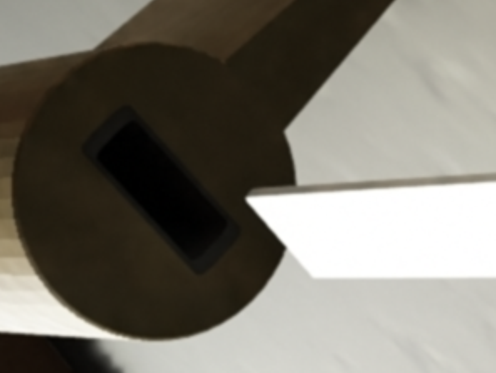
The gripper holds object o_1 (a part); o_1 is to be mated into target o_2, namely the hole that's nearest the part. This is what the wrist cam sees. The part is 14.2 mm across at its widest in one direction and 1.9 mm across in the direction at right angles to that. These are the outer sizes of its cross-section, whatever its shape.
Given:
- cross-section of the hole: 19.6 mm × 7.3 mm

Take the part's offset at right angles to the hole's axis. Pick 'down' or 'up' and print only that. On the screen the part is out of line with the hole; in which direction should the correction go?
up
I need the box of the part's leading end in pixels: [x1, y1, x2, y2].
[244, 186, 324, 278]
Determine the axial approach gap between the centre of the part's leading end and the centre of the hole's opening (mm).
21.0 mm
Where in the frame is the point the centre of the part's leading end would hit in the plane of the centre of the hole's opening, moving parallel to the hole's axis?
x=207, y=234
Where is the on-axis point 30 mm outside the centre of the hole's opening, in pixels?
x=276, y=185
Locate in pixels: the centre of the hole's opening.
x=163, y=191
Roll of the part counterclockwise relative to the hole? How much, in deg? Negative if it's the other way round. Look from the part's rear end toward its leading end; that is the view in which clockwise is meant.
-1
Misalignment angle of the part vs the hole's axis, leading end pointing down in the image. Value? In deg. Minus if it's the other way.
0
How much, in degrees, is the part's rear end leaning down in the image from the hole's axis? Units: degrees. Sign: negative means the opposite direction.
0
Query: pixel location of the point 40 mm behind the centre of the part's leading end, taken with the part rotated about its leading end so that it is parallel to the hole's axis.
x=463, y=230
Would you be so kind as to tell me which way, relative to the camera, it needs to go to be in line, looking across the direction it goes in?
Toward the camera
